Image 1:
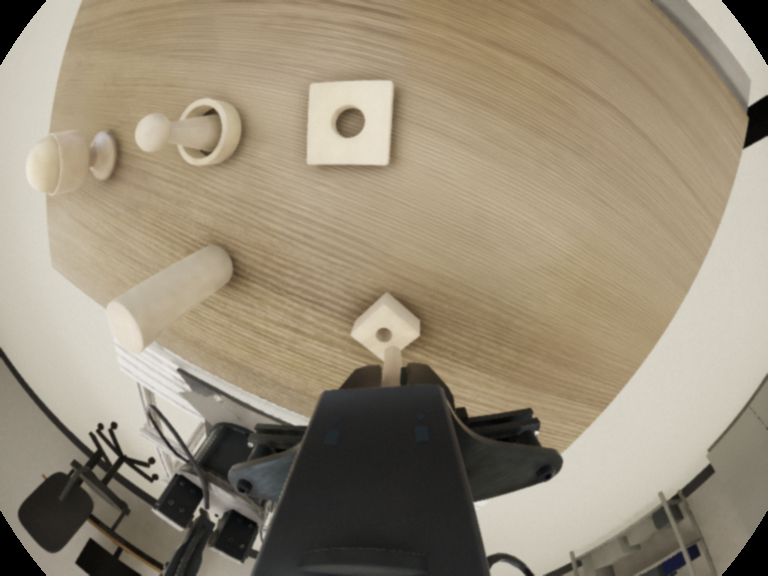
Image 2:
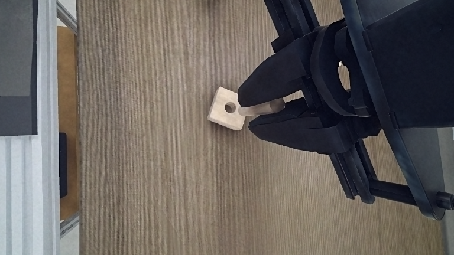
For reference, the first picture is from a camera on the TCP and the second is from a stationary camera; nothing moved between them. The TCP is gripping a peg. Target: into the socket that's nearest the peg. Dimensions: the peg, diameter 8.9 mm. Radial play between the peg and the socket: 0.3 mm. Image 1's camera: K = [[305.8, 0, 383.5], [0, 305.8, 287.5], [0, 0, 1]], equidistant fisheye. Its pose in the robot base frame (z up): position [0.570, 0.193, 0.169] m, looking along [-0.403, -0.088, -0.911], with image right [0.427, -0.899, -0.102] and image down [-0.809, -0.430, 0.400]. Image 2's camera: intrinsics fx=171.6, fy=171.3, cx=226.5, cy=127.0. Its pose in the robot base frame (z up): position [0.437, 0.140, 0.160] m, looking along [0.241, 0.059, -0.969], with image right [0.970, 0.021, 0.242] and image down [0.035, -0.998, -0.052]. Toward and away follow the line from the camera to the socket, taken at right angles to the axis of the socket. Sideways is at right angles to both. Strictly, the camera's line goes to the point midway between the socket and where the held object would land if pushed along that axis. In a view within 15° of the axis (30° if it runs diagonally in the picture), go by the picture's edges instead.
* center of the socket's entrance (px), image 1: x=383, y=335
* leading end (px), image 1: x=392, y=352
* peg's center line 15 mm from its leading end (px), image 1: x=392, y=369
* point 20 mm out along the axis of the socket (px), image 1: x=380, y=355
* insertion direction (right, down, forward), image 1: [0.10, -0.40, 0.91]
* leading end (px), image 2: x=243, y=110
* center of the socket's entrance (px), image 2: x=230, y=107
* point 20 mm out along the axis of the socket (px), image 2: x=237, y=103
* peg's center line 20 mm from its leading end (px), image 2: x=254, y=108
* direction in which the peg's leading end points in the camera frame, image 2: [-0.28, -0.03, 0.96]
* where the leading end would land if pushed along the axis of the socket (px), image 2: x=235, y=113
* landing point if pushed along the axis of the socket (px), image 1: x=395, y=332
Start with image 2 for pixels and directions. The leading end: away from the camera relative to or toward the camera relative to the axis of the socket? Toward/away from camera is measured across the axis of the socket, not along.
away
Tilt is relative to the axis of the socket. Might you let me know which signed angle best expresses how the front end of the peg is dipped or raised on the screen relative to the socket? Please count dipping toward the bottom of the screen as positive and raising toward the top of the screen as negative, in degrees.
-5°
